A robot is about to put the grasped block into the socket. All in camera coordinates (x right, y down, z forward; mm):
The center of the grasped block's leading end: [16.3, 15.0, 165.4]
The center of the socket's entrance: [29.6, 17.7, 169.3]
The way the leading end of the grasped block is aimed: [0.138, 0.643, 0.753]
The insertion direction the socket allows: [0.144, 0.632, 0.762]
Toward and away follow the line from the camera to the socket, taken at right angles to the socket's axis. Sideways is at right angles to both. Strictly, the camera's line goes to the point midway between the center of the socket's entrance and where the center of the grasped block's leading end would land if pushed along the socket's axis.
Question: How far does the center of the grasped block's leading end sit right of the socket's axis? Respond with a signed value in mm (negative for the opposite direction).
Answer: -12

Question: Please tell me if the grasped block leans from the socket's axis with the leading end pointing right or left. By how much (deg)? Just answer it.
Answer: Left, 0.3°

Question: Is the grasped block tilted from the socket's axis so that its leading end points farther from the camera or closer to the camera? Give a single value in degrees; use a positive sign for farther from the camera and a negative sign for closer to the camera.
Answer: -0.8

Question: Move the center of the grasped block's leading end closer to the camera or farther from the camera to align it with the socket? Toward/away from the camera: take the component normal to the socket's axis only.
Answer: Farther
